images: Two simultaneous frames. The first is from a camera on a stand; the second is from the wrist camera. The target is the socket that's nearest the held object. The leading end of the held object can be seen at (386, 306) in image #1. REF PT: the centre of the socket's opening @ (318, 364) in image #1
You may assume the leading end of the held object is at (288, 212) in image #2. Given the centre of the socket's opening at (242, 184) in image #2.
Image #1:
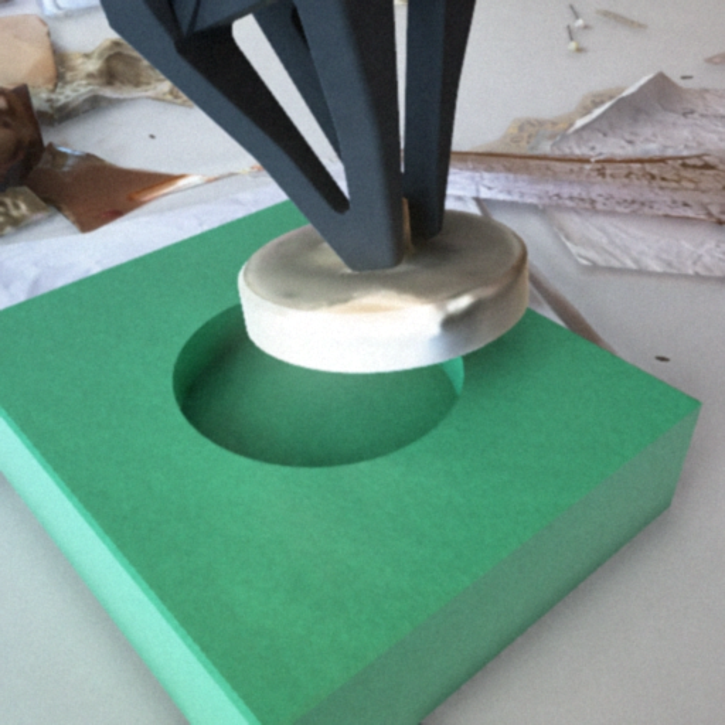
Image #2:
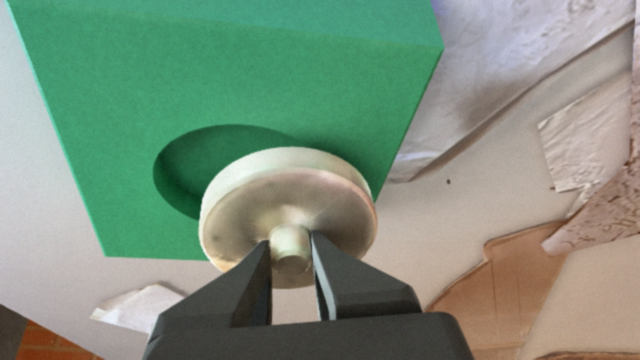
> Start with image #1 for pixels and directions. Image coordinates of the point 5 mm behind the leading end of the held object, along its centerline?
(384, 288)

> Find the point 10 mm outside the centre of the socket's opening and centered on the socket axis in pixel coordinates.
(317, 331)

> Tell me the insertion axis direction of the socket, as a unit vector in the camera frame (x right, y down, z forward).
[0.01, 0.79, 0.61]

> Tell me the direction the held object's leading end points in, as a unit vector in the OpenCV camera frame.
[0.11, 0.88, 0.47]

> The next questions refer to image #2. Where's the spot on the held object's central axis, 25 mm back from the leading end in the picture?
(291, 260)

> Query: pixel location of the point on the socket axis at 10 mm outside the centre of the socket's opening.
(241, 204)

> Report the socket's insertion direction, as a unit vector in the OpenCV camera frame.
[-0.04, -0.80, 0.61]

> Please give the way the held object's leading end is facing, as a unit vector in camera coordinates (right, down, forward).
[-0.10, -0.66, 0.74]

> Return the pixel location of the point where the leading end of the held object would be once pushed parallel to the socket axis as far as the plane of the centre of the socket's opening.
(288, 192)

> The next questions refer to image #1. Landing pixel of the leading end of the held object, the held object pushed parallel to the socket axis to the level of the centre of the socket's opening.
(385, 339)

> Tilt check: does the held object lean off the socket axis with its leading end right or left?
right

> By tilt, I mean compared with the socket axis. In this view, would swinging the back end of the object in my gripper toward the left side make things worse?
Yes

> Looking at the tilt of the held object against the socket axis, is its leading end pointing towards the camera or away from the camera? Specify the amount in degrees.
towards, 10 deg

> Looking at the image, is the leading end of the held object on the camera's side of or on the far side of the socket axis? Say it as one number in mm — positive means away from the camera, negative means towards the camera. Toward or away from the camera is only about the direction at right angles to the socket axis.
9.8

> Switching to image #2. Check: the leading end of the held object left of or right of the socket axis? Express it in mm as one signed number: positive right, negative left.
18.9

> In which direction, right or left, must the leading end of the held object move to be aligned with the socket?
left
